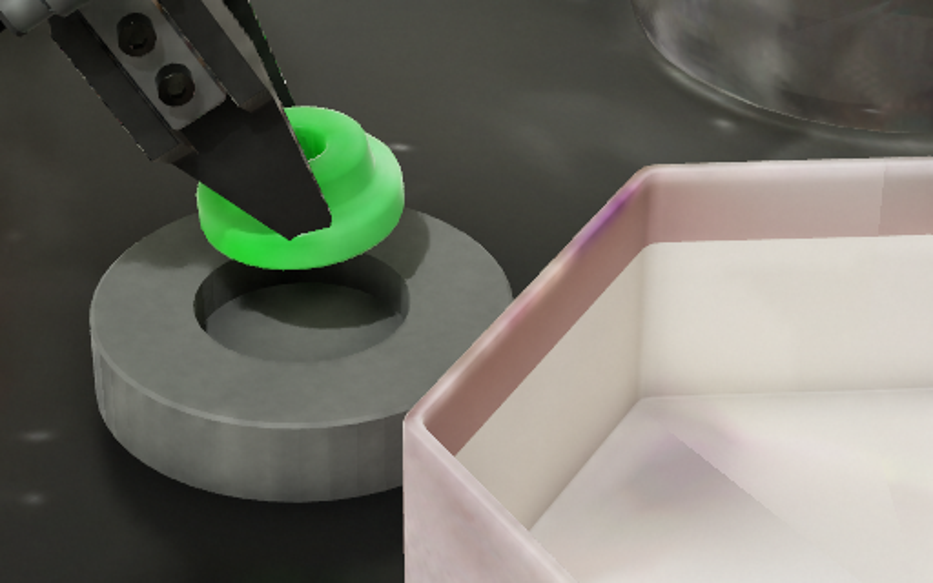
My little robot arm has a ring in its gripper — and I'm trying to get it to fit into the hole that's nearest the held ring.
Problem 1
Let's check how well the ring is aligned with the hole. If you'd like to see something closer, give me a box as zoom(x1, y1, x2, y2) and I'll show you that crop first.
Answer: zoom(100, 40, 550, 490)
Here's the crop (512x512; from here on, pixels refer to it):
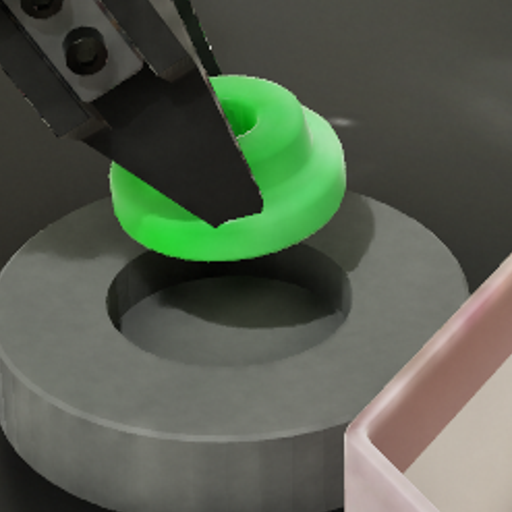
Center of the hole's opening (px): (229, 297)
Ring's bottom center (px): (230, 195)
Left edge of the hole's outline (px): (105, 301)
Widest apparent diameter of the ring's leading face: 234 px
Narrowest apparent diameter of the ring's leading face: 131 px
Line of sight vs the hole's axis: 57°
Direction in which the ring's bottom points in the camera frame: [0.06, 0.80, 0.59]
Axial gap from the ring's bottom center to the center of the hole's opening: 14 mm
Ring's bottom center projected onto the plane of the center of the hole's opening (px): (232, 278)
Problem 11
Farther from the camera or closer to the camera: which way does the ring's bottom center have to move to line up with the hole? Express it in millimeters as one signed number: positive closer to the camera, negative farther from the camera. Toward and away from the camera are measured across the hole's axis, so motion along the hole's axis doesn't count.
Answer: 5
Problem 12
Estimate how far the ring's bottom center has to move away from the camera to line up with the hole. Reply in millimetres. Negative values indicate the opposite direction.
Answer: -5
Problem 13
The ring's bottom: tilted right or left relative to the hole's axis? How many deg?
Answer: 4° right
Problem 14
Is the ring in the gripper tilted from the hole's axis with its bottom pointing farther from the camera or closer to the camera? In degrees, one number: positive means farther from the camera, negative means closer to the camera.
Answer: 3
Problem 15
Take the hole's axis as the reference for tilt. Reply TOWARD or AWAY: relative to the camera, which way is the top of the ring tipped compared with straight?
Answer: TOWARD
